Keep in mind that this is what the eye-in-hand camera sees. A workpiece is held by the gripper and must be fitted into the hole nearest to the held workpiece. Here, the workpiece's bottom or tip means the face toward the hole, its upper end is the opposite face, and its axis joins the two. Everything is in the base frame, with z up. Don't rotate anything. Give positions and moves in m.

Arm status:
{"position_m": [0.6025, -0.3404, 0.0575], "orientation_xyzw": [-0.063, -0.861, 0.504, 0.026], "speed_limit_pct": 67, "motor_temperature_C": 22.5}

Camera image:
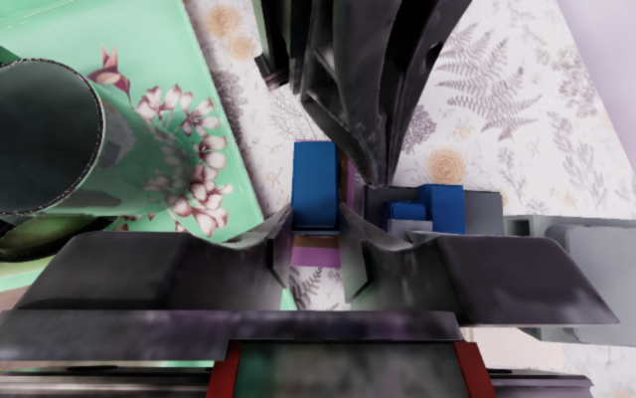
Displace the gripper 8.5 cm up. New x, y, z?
[0.6025, -0.3404, 0.1425]
